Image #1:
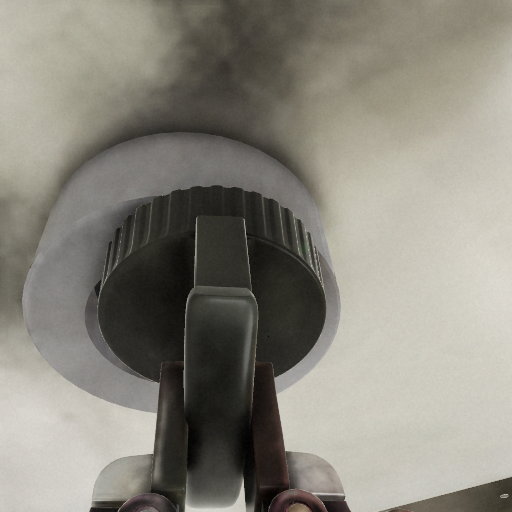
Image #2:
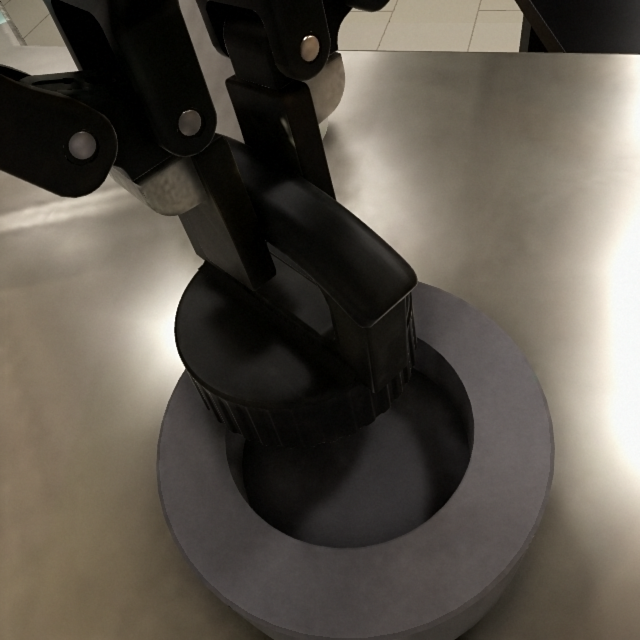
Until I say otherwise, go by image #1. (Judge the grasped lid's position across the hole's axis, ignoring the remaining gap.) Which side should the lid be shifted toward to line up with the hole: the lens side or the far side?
the far side
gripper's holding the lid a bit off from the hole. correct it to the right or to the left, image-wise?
to the left
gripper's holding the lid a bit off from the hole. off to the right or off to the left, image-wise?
to the right
